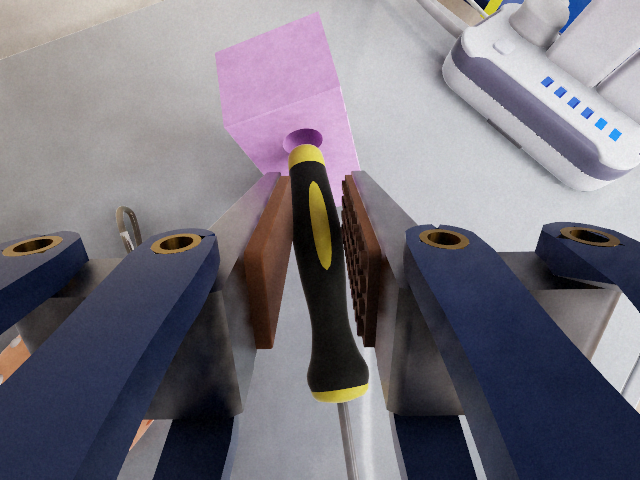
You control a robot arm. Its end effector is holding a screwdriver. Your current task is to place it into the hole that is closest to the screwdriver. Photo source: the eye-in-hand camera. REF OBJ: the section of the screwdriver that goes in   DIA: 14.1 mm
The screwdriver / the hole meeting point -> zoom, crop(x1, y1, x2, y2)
crop(180, 40, 400, 260)
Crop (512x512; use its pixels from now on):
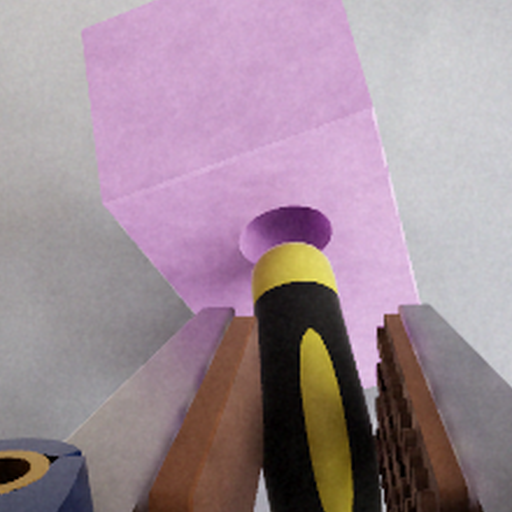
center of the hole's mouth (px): (286, 238)
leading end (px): (289, 257)
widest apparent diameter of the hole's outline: 94 px
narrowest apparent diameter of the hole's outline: 59 px
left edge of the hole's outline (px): (240, 249)
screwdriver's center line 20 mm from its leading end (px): (305, 366)
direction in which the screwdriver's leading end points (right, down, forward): [-0.14, -0.93, 0.35]
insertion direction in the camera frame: [-0.20, -0.92, 0.34]
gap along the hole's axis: 4 mm
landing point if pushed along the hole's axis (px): (284, 238)
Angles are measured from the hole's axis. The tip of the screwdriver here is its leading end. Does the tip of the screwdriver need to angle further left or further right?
Further left
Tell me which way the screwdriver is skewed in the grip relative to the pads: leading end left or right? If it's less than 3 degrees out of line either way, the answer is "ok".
left
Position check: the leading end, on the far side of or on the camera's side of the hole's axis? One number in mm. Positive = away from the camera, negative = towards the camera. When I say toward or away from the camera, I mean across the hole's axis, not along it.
0
